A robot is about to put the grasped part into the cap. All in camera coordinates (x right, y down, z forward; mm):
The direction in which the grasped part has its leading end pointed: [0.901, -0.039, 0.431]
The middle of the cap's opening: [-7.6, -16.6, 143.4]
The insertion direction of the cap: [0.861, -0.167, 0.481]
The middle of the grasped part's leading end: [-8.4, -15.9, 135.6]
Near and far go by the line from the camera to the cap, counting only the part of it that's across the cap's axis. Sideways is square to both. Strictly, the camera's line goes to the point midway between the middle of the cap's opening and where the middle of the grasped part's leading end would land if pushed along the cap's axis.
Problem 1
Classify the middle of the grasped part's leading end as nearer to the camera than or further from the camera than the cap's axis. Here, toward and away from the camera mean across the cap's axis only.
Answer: Nearer
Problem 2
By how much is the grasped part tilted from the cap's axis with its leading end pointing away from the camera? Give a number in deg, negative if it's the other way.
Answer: -4
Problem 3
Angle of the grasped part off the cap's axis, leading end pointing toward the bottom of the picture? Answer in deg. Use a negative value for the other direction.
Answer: 7
